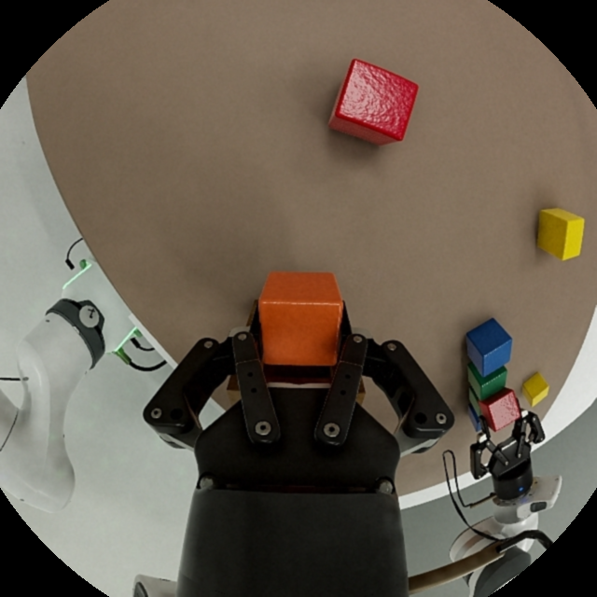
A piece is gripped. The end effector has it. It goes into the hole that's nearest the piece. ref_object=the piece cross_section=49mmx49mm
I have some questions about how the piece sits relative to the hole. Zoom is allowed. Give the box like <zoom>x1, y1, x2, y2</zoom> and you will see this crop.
<zoom>220, 270, 380, 430</zoom>
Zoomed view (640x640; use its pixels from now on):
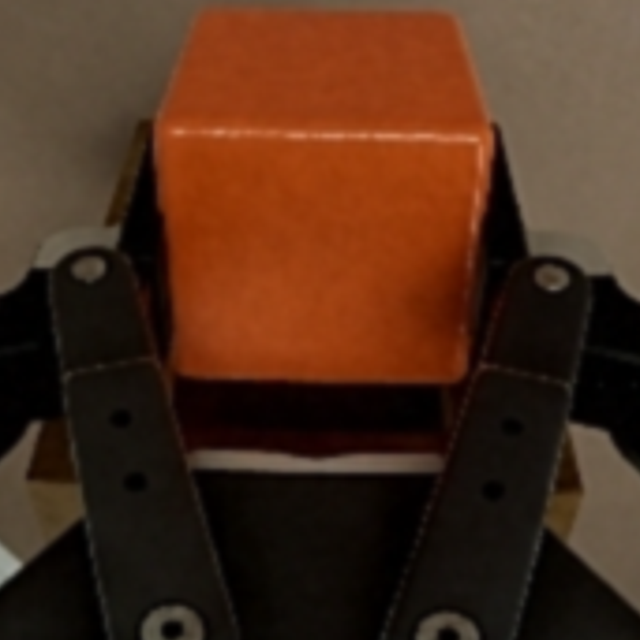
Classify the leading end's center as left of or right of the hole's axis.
right
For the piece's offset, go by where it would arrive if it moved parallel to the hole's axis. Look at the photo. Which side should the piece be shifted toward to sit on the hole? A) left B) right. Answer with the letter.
A
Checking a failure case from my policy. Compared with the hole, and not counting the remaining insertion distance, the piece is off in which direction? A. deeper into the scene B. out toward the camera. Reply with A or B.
A
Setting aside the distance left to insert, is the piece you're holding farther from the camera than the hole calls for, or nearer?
Farther
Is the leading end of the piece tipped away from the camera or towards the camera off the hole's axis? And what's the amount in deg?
towards, 4°
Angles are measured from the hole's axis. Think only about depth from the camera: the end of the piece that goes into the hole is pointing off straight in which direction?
Toward the camera
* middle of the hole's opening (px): (307, 330)
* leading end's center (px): (321, 299)
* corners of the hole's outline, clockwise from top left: (189, 245), (432, 249), (454, 432), (153, 425)
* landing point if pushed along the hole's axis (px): (321, 323)
